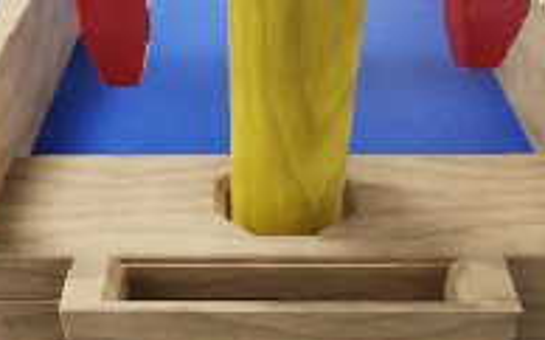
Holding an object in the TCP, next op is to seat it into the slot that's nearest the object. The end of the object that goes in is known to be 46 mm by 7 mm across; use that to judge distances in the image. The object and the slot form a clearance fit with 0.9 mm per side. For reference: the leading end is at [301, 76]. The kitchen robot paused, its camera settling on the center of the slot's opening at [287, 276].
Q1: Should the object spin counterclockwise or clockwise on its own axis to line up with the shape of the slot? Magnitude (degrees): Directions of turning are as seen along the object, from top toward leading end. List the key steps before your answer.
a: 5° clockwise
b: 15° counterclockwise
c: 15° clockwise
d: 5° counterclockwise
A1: Across its leading end, its midline runs from [101, 86] to [497, 66]
Matched to the slot, that would run from [104, 84] to [503, 68]
So it's rolled about 5° counterclockwise
So: a
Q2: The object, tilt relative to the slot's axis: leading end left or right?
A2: Right
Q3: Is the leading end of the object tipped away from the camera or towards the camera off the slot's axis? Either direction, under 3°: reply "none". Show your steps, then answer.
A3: If it were straight, the object would be seen about 68° from end-on
It's seen about 85° from end-on
Its top leans 85 - 68 = 17° away from the camera, so its leading end points towards the camera
So: Towards
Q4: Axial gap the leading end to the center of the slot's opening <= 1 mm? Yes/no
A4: No
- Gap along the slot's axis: 26.4 mm
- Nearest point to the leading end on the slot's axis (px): [298, 77]
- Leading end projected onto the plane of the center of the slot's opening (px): [289, 276]
